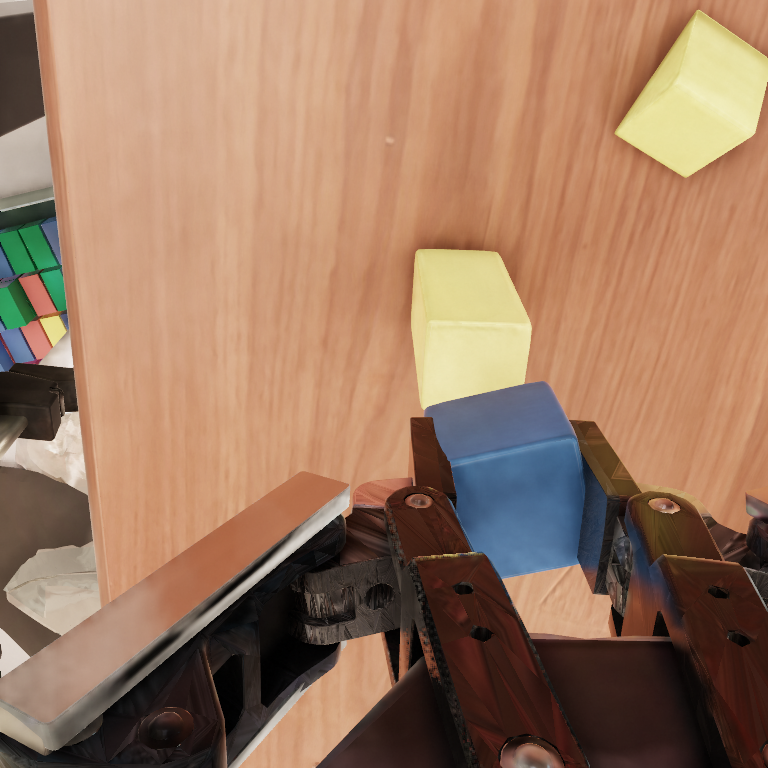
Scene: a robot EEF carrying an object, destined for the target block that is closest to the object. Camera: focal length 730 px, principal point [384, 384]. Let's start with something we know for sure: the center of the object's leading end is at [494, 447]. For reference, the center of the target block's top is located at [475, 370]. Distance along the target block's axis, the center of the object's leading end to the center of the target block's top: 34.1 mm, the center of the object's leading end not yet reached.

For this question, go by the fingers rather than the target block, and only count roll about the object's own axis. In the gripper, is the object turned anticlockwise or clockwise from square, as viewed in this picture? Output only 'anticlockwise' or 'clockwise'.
anticlockwise
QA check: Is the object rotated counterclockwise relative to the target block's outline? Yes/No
Yes
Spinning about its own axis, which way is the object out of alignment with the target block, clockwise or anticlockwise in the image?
It's out anticlockwise.
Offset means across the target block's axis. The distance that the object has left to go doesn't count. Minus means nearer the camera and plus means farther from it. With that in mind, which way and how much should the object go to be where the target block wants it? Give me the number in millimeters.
-2.4 mm
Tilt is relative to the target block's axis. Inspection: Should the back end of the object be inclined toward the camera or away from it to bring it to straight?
The back end should be inclined 8° away from the camera.
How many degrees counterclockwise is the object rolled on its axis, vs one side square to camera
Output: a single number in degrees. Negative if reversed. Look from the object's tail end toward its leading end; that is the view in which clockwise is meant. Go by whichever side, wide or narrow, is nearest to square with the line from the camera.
-4
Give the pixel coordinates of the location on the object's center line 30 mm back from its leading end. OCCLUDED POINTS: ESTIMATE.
[514, 515]
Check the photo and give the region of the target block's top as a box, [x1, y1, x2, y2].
[420, 321, 534, 416]
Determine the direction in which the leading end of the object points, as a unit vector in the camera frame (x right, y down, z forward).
[0.01, -0.38, 0.93]
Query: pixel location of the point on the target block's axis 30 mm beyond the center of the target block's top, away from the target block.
[490, 429]
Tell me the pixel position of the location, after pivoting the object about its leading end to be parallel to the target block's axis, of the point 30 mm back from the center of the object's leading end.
[516, 530]
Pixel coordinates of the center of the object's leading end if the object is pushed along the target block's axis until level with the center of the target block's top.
[476, 377]
